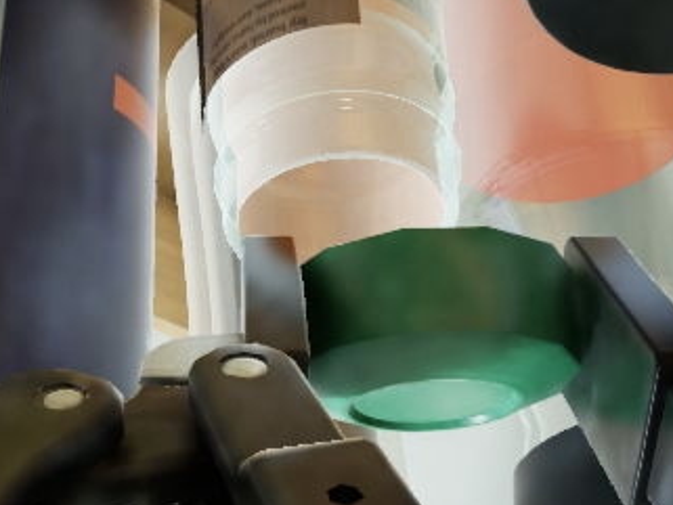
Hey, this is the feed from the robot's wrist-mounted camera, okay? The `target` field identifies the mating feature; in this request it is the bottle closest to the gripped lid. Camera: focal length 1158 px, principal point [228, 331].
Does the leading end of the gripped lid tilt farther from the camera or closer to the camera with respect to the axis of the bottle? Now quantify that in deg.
Closer, 10°
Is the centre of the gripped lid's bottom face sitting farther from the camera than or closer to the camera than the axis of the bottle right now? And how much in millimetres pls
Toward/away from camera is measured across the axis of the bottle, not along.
0 mm
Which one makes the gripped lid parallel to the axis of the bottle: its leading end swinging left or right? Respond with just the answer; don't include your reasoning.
Left
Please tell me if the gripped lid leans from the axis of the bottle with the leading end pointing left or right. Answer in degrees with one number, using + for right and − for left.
+2
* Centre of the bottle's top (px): [340, 225]
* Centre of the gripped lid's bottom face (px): [422, 288]
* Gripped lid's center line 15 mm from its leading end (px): [431, 389]
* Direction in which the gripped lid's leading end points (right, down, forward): [-0.02, -0.93, 0.36]
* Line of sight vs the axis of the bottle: 54°
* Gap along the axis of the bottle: 12 mm
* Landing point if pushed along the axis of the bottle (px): [413, 217]
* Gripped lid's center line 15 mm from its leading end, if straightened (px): [434, 382]
